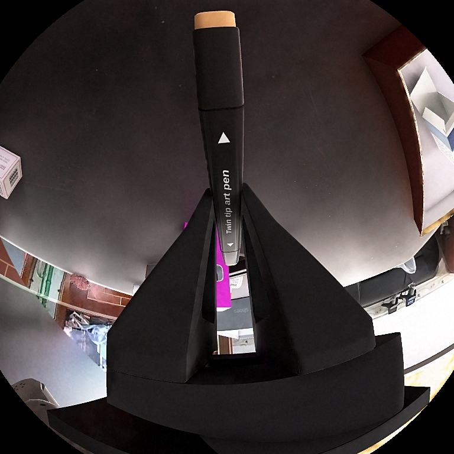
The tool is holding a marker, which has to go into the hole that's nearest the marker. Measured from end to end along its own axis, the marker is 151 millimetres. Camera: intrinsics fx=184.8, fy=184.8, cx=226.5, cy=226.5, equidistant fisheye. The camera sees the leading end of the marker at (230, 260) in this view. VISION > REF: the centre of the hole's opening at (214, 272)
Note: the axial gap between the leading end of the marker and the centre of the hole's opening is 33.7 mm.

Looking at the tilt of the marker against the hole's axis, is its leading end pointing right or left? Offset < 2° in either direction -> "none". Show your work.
Leading end at (230, 260)
50 mm back along its center line: (228, 226)
If it were straight, that would be at (258, 228)
The difference has a component of 28.5 px left
At about 1.56 px/mm, that's 28.5 / 1.56 = 18.3 mm
Its back end leans asin(18.3 / 50) = 21° that way, so its leading end points right
=> Right
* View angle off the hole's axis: 25°
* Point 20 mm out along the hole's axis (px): (220, 265)
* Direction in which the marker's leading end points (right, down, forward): [0.04, 0.55, 0.83]
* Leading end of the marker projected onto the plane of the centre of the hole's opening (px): (218, 273)
